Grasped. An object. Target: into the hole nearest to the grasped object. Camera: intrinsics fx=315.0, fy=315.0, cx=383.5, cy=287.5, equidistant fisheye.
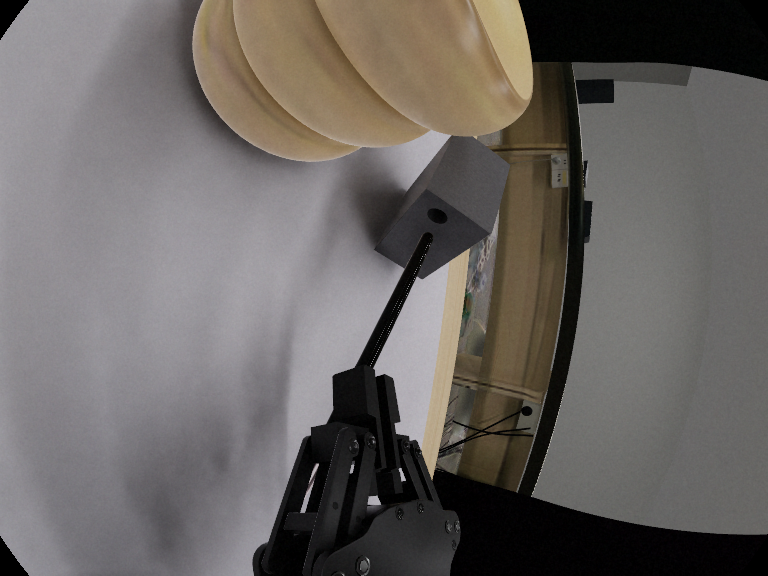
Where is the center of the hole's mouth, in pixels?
(437, 216)
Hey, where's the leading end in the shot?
(429, 233)
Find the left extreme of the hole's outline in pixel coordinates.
(427, 211)
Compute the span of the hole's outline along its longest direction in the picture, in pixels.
21 px
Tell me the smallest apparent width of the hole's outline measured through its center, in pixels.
14 px
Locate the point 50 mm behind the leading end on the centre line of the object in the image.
(382, 331)
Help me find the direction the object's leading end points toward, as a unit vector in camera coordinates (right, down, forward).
[0.43, -0.86, 0.27]
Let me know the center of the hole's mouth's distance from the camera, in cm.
14.4 cm
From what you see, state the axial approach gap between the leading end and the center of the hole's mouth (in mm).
6 mm
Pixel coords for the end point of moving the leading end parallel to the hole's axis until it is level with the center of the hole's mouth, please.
(433, 224)
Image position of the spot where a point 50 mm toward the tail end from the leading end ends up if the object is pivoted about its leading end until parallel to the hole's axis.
(385, 328)
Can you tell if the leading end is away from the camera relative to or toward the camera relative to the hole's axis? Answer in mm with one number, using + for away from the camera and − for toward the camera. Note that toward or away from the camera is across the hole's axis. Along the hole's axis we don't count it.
6
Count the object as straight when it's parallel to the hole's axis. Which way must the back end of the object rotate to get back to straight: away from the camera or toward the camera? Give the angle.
Toward the camera, 8°
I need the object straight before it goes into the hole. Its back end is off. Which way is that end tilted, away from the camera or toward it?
Away from the camera.
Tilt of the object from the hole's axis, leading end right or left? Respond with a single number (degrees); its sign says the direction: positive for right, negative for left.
1
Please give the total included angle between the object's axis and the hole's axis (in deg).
8°
